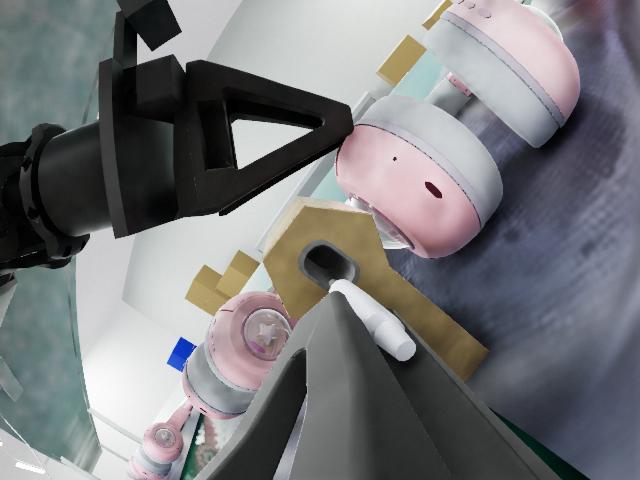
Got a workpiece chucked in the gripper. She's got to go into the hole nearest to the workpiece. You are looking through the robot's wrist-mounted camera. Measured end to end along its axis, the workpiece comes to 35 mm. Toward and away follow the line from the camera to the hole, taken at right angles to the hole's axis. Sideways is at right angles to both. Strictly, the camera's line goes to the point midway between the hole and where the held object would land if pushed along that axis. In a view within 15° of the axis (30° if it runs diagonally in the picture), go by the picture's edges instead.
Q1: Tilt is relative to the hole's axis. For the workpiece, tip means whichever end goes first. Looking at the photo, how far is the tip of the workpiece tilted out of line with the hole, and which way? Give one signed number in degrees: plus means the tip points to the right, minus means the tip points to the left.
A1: -8°

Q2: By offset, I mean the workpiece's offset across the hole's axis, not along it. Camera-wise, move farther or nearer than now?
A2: Nearer

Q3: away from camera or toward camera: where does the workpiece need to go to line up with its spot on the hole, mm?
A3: toward camera, 6 mm
